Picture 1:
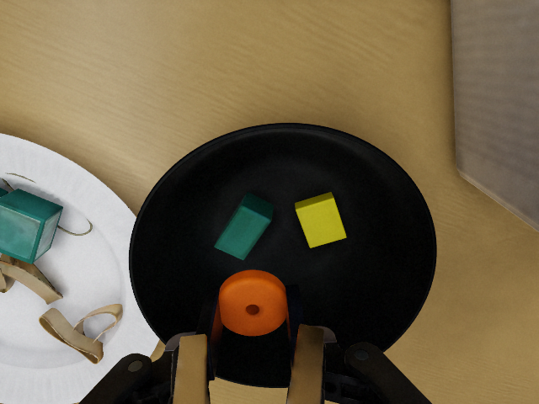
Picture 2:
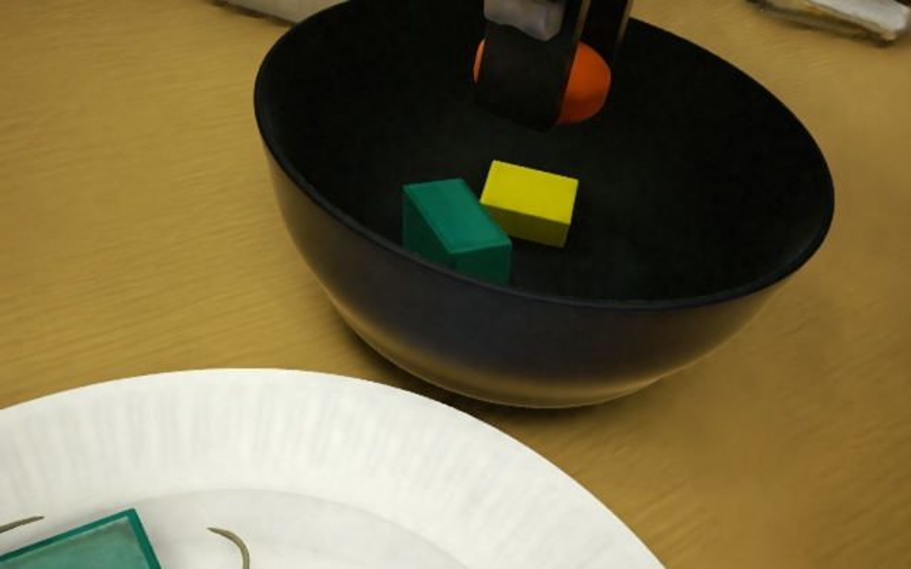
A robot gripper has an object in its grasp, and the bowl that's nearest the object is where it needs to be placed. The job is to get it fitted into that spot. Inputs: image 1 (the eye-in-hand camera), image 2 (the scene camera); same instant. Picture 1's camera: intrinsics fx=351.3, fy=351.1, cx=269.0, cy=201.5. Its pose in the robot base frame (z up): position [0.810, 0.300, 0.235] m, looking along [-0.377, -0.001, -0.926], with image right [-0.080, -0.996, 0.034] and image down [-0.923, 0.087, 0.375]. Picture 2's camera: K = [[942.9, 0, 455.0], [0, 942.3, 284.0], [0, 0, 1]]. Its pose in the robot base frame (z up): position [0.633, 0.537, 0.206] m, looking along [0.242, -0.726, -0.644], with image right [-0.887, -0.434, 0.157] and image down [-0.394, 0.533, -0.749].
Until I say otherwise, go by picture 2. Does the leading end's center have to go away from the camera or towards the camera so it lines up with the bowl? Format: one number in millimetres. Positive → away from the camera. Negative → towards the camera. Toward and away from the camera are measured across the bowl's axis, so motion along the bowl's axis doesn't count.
17
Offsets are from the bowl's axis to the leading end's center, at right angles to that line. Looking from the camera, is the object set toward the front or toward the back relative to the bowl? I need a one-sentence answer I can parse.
It is set toward the front.
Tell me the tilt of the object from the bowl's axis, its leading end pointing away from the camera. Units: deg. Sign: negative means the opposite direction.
1
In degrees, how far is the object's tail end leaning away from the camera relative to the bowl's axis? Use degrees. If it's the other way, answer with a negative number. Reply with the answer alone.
-1
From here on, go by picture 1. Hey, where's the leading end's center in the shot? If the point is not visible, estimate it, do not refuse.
[252, 297]
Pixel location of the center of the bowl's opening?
[284, 277]
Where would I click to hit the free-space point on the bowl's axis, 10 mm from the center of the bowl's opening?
[285, 288]
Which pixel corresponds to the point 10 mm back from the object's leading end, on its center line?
[252, 310]
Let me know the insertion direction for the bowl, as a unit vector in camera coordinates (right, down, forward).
[-0.03, -0.38, 0.93]
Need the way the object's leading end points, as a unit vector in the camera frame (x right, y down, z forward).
[-0.03, -0.40, 0.92]
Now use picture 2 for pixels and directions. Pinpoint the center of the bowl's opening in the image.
[549, 111]
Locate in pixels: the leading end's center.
[537, 90]
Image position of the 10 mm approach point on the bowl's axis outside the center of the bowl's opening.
[556, 81]
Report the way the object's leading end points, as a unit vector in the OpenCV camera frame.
[-0.18, 0.73, 0.66]
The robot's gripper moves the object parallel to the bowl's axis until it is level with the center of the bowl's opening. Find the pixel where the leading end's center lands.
[526, 136]
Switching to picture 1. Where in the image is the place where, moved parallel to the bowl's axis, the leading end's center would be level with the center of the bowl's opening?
[253, 280]
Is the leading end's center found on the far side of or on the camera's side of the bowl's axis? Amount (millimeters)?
far side, 1 mm
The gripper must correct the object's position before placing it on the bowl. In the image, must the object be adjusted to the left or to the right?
To the right
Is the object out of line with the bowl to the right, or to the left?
left
